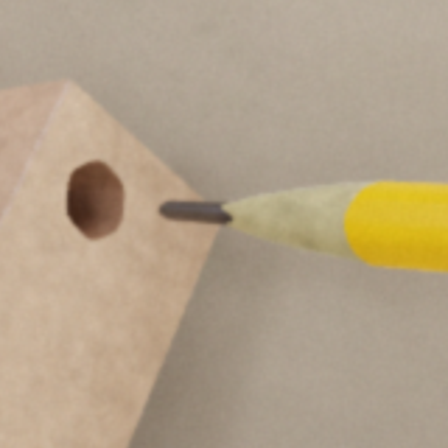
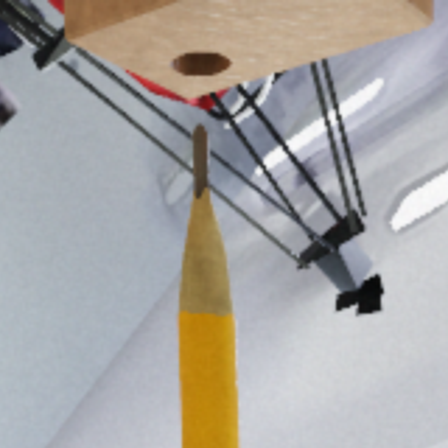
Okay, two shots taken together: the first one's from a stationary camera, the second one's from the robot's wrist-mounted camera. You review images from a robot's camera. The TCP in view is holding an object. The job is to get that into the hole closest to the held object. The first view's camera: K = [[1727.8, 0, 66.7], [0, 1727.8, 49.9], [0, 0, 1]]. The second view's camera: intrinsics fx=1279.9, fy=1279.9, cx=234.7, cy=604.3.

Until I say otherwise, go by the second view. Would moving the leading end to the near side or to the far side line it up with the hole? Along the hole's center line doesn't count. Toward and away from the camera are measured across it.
Far side

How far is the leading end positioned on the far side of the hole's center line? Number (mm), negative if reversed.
-2

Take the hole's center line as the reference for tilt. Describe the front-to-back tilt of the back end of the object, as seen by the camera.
Leaning toward the camera

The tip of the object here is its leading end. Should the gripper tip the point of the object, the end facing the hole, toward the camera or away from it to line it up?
Toward the camera
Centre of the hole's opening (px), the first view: (95, 200)
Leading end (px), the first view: (161, 209)
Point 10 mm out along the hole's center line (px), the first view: (163, 194)
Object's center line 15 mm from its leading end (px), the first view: (278, 217)
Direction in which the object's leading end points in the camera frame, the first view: [-0.68, 0.02, 0.73]
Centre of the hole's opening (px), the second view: (200, 64)
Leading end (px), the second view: (200, 125)
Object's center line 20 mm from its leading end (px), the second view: (204, 274)
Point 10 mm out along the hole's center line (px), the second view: (203, 140)
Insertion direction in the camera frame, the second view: [-0.03, -1.00, -0.02]
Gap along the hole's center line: 9 mm
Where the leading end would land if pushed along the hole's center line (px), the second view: (197, 59)
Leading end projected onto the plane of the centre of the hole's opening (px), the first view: (103, 214)

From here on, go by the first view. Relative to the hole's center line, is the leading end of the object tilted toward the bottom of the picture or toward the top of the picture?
Up

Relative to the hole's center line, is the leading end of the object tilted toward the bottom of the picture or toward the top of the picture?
Up
